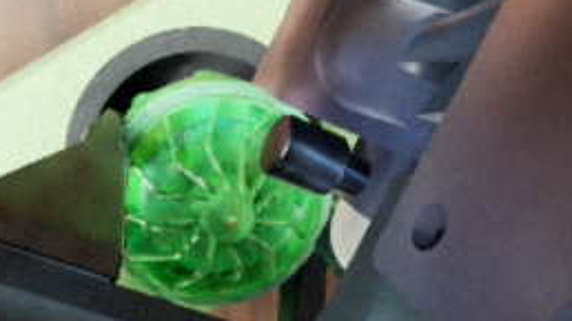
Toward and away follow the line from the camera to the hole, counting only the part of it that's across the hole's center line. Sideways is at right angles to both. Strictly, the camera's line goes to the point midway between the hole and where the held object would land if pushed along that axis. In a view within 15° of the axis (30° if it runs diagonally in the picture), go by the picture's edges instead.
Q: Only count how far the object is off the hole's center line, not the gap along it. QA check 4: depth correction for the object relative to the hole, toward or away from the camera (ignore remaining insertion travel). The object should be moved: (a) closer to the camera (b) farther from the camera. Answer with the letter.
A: a
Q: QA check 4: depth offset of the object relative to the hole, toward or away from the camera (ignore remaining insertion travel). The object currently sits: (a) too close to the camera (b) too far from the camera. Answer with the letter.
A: b
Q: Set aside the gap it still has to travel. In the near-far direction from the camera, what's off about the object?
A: It's too far from the camera.
